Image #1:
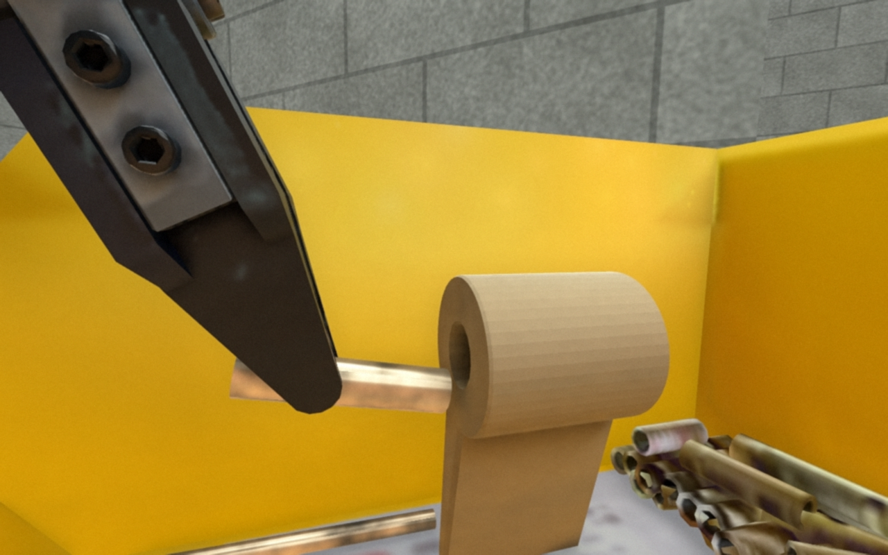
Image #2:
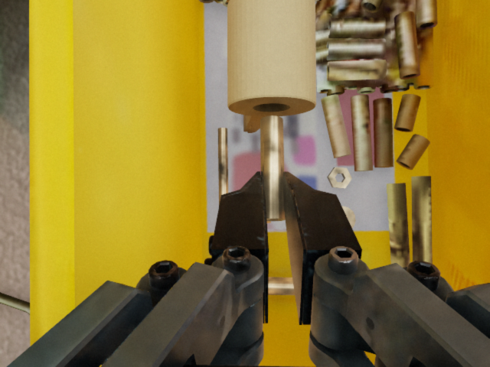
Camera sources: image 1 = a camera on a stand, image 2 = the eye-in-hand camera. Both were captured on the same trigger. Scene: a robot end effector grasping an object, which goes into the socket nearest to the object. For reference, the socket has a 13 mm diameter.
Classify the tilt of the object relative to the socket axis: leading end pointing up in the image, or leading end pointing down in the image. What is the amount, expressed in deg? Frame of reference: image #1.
down, 10°

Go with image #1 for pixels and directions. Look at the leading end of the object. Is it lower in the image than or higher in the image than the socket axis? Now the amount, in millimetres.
lower, 6.5 mm

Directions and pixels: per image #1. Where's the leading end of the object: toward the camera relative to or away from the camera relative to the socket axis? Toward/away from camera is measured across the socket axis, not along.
away

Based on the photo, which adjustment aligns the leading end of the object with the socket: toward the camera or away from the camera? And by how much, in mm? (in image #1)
toward, 2.4 mm

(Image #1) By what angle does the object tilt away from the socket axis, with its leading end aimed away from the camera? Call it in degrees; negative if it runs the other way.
5
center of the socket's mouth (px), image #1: (458, 354)
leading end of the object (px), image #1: (443, 390)
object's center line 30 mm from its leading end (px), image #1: (280, 376)
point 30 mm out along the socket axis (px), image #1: (294, 367)
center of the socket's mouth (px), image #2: (271, 107)
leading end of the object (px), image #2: (271, 120)
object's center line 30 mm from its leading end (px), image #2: (273, 200)
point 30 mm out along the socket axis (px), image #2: (272, 193)
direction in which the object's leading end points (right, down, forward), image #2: [0.00, -0.98, 0.21]
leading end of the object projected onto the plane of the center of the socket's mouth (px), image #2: (271, 112)
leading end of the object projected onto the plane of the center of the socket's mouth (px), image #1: (458, 389)

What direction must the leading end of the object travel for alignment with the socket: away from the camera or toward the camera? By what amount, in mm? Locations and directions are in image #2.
toward, 7.0 mm

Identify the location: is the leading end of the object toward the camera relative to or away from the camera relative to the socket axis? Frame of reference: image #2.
away
